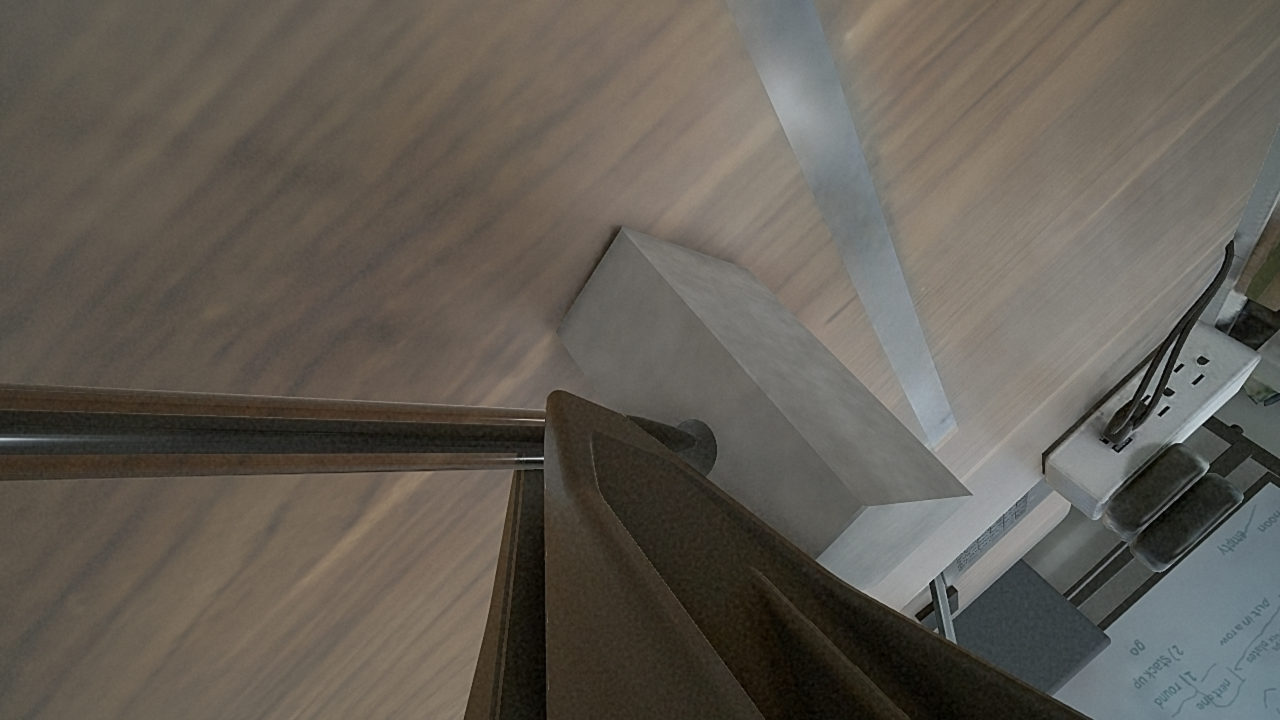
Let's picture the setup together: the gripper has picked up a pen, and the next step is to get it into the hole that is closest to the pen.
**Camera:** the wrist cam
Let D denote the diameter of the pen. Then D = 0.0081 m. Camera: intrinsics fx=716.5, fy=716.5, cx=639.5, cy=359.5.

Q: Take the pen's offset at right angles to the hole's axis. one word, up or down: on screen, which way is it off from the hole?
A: up

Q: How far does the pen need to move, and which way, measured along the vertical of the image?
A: 2 mm toward the bottom

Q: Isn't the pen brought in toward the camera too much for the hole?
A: Yes

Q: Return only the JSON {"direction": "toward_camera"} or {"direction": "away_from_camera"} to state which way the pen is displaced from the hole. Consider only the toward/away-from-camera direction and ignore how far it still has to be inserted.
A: {"direction": "toward_camera"}

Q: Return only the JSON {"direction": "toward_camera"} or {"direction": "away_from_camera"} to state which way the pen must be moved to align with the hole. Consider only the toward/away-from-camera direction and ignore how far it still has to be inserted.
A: {"direction": "away_from_camera"}
